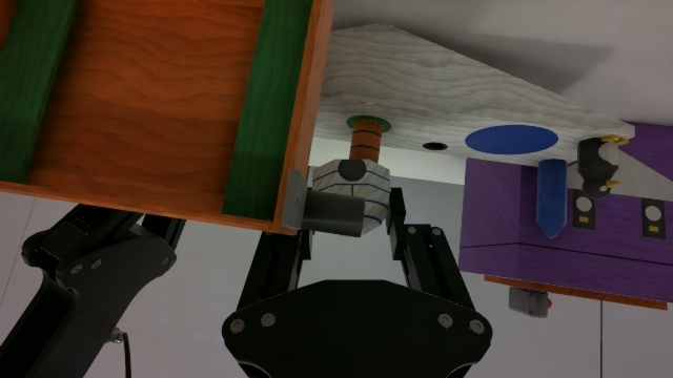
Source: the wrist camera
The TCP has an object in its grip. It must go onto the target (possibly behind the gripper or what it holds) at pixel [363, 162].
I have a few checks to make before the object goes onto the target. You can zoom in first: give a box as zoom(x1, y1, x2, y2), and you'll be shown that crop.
zoom(300, 120, 410, 230)
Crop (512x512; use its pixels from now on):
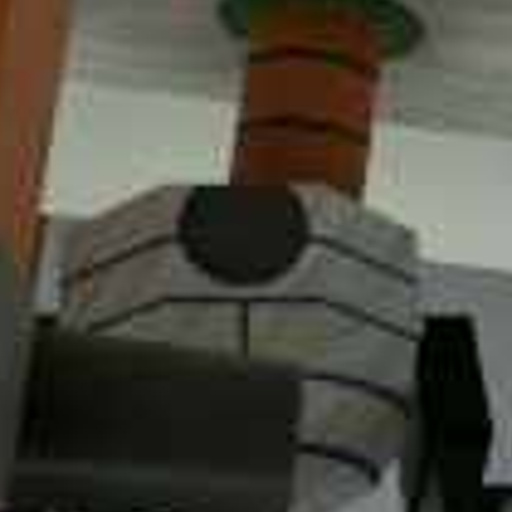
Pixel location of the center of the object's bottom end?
[236, 260]
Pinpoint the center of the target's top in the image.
[295, 200]
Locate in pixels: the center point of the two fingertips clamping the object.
[237, 370]
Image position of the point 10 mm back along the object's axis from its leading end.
[237, 344]
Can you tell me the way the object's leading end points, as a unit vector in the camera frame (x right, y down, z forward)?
[0.00, -0.93, 0.38]
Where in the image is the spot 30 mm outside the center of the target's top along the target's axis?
[258, 465]
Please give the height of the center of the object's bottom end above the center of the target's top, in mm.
8 mm
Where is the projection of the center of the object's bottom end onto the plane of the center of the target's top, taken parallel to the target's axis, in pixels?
[246, 195]
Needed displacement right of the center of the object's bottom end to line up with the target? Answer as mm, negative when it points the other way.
+6
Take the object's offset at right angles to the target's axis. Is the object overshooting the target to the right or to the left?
left
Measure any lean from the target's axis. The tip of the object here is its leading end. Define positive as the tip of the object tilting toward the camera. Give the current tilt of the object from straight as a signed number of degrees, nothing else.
-11
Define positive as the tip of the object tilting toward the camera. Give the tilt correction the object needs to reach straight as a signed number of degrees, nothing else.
11
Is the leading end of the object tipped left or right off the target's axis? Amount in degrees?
left, 8°
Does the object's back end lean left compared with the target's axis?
no
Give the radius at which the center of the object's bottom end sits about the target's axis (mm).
6 mm
